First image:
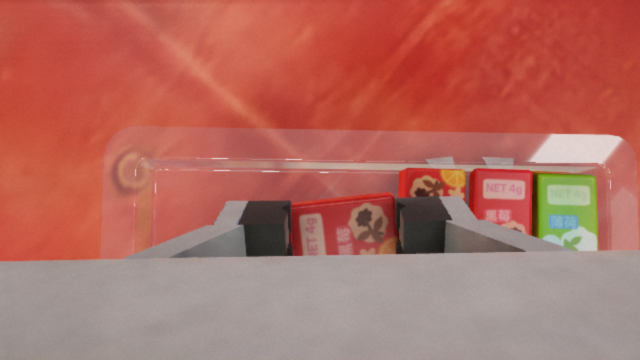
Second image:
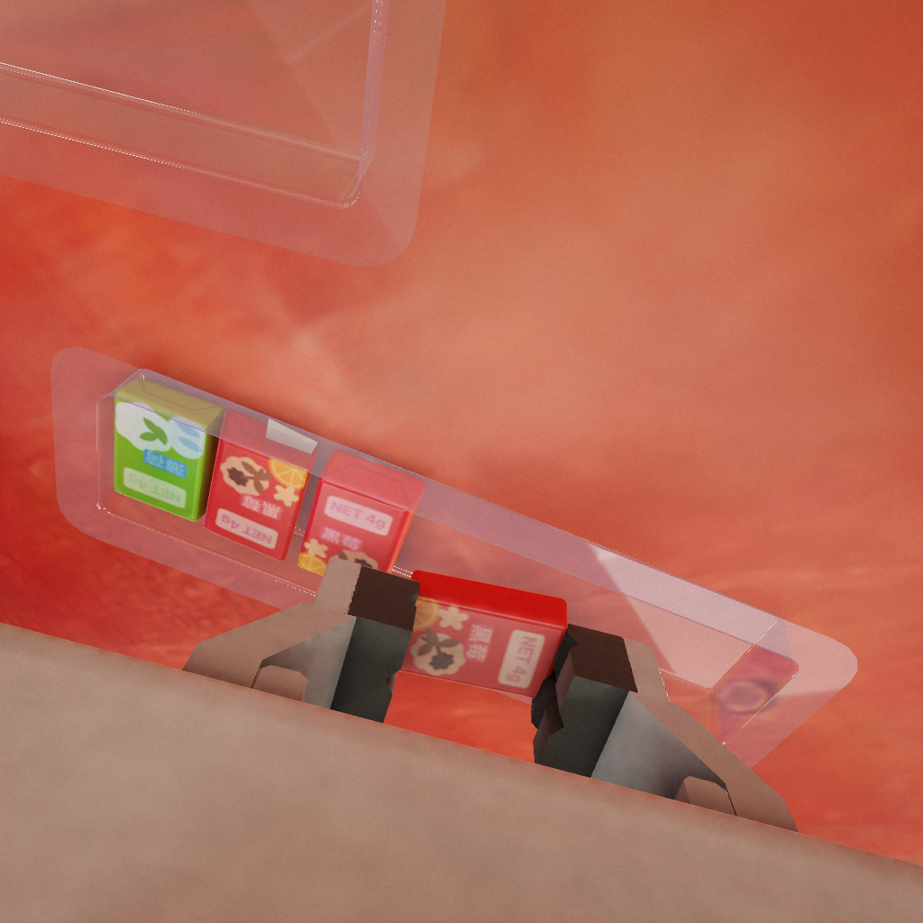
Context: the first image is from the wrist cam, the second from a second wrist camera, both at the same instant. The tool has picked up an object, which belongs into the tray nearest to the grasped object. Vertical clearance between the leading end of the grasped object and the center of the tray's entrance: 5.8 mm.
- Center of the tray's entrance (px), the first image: (379, 218)
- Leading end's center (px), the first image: (343, 230)
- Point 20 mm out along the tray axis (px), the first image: (395, 220)
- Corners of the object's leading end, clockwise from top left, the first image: (286, 202), (392, 190), (399, 258), (295, 269)
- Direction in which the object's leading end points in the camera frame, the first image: [0.03, -0.13, 0.99]
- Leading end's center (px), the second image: (480, 619)
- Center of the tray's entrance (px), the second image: (430, 583)
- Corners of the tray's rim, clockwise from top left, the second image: (97, 392), (802, 664), (716, 747), (97, 510)
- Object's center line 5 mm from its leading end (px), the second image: (478, 640)
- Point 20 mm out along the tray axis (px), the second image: (397, 677)
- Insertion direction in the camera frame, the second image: [0.23, -0.62, 0.75]
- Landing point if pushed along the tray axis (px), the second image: (487, 593)
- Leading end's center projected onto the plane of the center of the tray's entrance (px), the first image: (340, 229)
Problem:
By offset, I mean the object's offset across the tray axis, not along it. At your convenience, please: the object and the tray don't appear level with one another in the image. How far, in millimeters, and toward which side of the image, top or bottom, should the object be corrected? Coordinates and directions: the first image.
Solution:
Toward the top, 3 mm
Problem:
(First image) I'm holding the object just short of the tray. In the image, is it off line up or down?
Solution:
down
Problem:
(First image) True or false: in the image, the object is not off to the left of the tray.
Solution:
False
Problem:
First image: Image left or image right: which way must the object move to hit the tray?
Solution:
Image right
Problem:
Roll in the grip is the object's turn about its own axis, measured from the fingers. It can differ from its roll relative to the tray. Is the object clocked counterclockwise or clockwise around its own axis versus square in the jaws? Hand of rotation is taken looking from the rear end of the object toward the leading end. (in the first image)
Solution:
Counterclockwise
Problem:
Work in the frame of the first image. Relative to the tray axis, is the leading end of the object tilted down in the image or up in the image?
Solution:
Up
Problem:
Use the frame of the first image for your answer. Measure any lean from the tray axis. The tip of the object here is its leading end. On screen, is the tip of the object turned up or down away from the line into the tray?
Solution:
up
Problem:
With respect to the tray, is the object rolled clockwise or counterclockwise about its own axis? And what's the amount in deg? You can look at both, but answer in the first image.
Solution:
Counterclockwise, 8°
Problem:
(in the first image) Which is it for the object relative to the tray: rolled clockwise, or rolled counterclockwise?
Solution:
Counterclockwise
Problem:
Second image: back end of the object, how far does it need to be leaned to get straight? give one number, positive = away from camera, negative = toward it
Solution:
+11°
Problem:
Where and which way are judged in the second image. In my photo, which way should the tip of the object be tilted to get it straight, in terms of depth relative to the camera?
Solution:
Toward the camera
